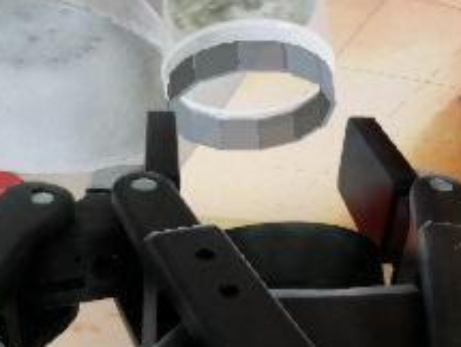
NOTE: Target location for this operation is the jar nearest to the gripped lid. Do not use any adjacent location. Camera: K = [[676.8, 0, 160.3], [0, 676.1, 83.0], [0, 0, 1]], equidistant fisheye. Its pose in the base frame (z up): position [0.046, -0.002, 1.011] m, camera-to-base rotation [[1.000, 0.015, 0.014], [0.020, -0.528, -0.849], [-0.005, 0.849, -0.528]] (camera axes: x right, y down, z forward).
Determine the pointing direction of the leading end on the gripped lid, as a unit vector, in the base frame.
[0.00, -0.13, -0.99]

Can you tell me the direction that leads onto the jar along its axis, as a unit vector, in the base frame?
[0.00, 0.00, -1.00]

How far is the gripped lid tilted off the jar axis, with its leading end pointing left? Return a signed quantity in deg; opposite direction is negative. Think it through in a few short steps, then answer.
Leading end at (270, 271)
10 mm back along its center line: (273, 312)
If it were straight, that would be at (273, 314)
The difference has a component of 0.8 px right
At about 4.53 px/mm, that's 0.8 / 4.53 = 0.2 mm
Its rear end leans asin(0.2 / 10) = 1° that way, so its leading end points left
Answer: 1

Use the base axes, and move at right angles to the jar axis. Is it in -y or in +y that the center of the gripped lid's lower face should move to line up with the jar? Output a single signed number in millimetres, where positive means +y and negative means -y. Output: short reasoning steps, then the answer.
Move right ≈ -2.3 mm, along [0.98, 0.18, 0.00]
Move away from the camera ≈ 4.6 mm, along [0.18, -0.98, 0.00]
y: -2.3 × 0.18 + 4.6 × -0.98 = -4.9 mm
Answer: -4.9

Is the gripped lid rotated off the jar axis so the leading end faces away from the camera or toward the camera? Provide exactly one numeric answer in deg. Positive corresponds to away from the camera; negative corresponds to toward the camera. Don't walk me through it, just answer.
7

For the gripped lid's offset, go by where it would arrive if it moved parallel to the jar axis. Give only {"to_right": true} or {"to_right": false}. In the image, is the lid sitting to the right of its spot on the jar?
{"to_right": true}

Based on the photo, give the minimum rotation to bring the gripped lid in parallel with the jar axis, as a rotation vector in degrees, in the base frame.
[7, 0, 0]

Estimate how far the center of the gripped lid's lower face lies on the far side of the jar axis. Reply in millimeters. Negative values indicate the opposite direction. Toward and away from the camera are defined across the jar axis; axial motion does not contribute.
-4.6

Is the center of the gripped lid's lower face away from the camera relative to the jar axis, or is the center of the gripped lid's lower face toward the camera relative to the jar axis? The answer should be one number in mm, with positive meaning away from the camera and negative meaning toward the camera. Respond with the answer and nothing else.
-4.6
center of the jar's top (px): (251, 114)
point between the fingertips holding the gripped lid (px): (257, 145)
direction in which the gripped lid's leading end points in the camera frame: [0.01, -0.77, 0.63]

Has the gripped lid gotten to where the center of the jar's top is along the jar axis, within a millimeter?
no
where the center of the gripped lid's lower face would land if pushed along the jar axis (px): (259, 104)
